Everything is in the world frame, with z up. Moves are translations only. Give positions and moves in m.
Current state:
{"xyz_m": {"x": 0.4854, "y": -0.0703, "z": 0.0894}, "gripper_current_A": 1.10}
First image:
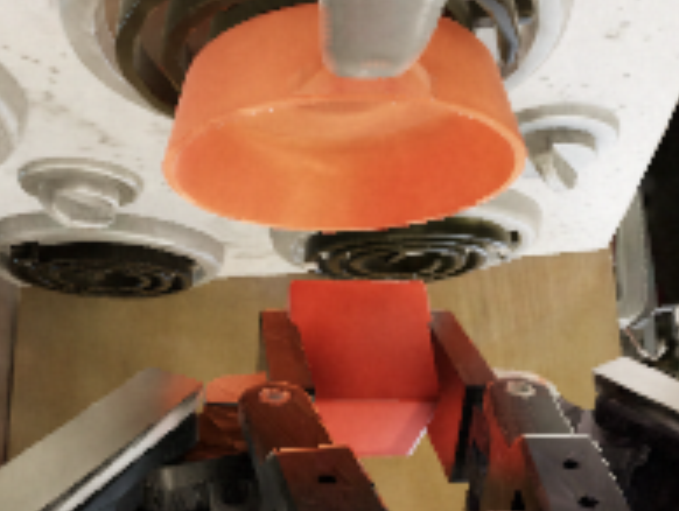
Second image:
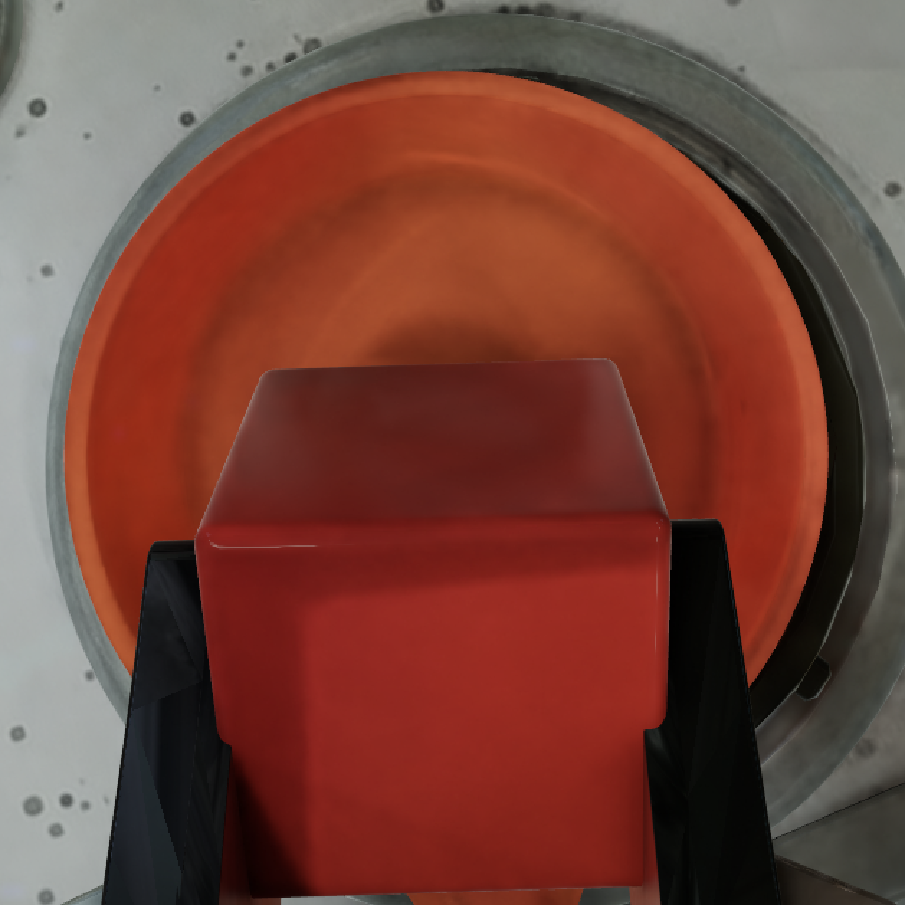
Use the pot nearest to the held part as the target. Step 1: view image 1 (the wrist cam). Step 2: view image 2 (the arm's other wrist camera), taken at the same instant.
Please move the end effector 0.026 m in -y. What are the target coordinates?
{"x": 0.4854, "y": -0.0963, "z": 0.0894}
